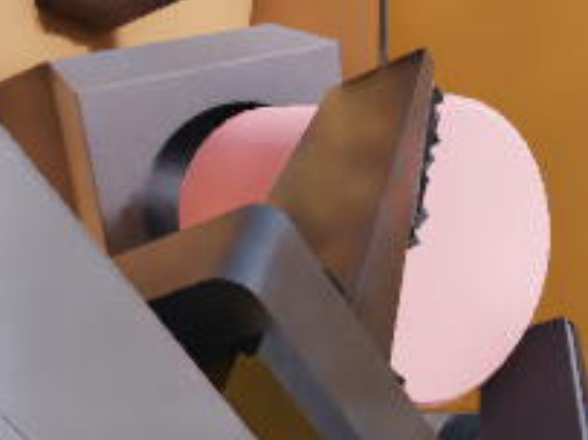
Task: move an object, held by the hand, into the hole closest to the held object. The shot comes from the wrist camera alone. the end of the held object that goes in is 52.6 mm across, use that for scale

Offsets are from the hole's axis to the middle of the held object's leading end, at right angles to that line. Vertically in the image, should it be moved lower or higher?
Lower
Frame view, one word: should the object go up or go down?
down
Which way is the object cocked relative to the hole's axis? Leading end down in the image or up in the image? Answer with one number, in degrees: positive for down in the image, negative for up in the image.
11
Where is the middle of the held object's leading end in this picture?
[273, 202]
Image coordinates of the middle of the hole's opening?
[238, 193]
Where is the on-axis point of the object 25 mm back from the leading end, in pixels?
[320, 215]
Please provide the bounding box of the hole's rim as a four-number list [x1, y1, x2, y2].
[142, 101, 322, 281]
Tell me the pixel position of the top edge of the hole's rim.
[234, 102]
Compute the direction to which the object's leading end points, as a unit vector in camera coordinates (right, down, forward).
[-0.59, 0.01, 0.81]
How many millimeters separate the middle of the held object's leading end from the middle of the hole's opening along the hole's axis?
16.4 mm
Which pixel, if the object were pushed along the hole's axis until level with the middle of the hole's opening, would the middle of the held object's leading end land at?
[250, 184]
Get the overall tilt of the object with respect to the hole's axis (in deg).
12
